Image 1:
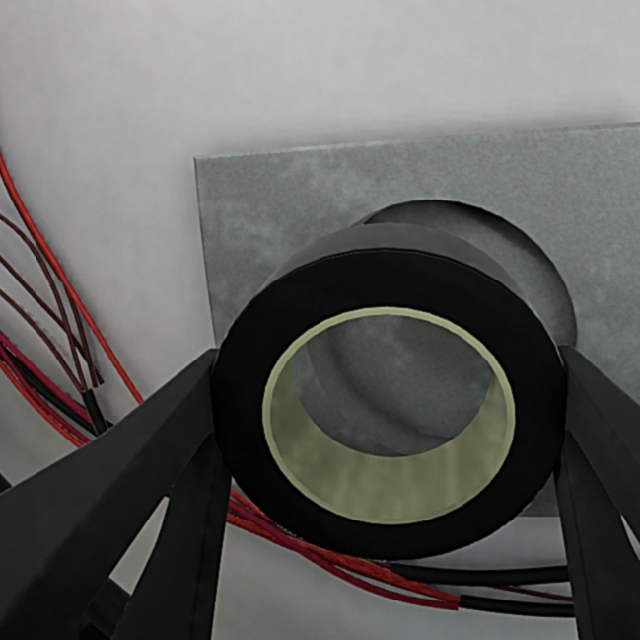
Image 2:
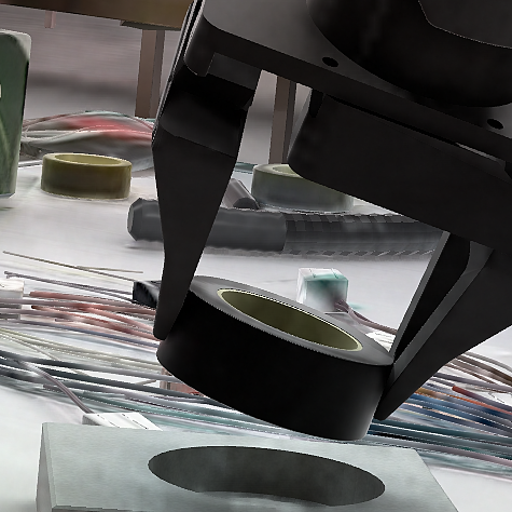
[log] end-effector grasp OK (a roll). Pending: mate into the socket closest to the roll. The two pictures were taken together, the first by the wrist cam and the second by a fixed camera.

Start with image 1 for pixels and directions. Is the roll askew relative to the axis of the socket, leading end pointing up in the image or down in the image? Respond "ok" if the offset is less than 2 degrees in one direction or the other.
ok
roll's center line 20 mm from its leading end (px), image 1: (388, 423)
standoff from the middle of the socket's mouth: 20.7 mm
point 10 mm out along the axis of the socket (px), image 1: (423, 355)
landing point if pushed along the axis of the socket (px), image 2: (252, 473)
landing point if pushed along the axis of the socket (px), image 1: (418, 337)
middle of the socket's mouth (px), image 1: (434, 339)
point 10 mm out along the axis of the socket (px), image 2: (270, 437)
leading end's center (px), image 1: (391, 372)
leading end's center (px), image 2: (260, 394)
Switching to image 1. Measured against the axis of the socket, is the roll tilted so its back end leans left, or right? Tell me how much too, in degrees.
right, 15 degrees
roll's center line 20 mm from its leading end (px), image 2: (288, 322)
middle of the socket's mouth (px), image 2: (266, 475)
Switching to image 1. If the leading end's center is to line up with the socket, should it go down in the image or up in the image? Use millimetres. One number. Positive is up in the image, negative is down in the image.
-0.2
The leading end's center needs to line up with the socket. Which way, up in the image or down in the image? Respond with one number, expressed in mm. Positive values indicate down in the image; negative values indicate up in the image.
0.2
